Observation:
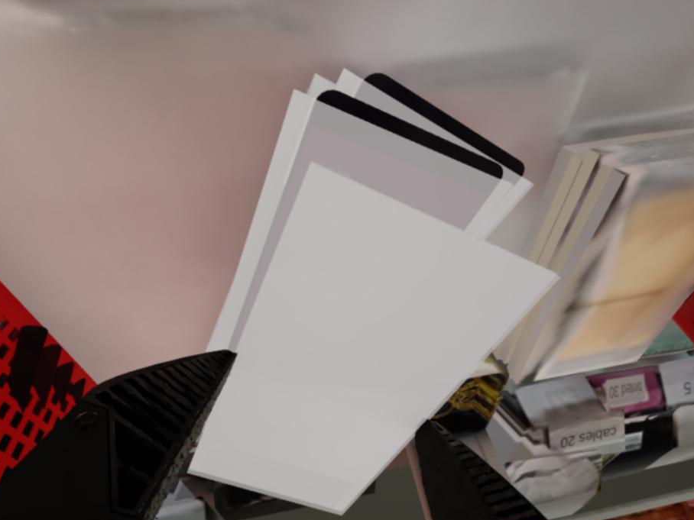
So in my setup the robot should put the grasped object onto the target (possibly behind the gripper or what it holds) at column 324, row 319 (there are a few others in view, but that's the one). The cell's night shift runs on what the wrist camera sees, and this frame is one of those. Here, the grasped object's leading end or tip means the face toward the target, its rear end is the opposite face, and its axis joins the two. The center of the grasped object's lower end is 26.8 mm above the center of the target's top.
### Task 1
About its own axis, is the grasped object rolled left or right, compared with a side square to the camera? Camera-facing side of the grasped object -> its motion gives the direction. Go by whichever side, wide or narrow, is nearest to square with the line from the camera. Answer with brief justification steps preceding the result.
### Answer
Across its leading end, its midline runs from (232, 359) to (421, 423)
Square to the camera, that would run from (229, 384) to (434, 401)
So it's rolled about 20° right
=> right
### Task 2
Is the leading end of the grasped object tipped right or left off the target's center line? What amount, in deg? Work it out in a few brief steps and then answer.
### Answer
Leading end at (331, 392)
10 mm back along its center line: (329, 414)
If it were straight, that would be at (334, 416)
The difference has a component of 4.6 px left
At about 2.51 px/mm, that's 4.6 / 2.51 = 1.8 mm
Its rear end leans asin(1.8 / 10) = 10° that way, so its leading end points right
=> right, 10°
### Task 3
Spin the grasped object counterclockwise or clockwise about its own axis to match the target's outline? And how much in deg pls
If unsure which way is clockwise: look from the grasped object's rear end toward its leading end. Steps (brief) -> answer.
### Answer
Across its leading end, its midline runs from (232, 359) to (421, 423)
Matched to the target, that would run from (231, 360) to (422, 422)
So it's rolled about 1° clockwise
=> counterclockwise, 1°
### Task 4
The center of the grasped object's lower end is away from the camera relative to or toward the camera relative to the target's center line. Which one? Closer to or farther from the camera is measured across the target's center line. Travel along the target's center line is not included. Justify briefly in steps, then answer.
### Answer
Leading end at (331, 392), target at (324, 319)
Gap along the axis ≈ 26.8 mm
Pushed straight on, it lands at (324, 341)
Its miss has a component of 21.2 px away from the camera
Scale that way ≈ 1.35 px/mm
Offset = 21.2 / 1.35 = 15.7 mm
=> away
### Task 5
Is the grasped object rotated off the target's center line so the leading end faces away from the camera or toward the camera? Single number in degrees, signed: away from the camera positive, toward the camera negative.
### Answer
10
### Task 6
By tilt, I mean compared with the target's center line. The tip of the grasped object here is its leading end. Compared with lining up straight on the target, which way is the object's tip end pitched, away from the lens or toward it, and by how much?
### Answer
Away from the lens, 10°
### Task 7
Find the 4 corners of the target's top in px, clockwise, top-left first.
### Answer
(293, 88), (516, 185), (337, 419), (191, 412)
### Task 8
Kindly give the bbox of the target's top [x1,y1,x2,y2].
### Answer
[191, 88, 516, 419]
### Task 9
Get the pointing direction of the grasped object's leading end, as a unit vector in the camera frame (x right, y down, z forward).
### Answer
[0.04, -0.45, 0.89]
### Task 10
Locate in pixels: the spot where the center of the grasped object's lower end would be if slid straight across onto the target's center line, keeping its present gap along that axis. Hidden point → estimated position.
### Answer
(331, 371)
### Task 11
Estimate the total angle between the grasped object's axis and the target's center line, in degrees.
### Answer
14°
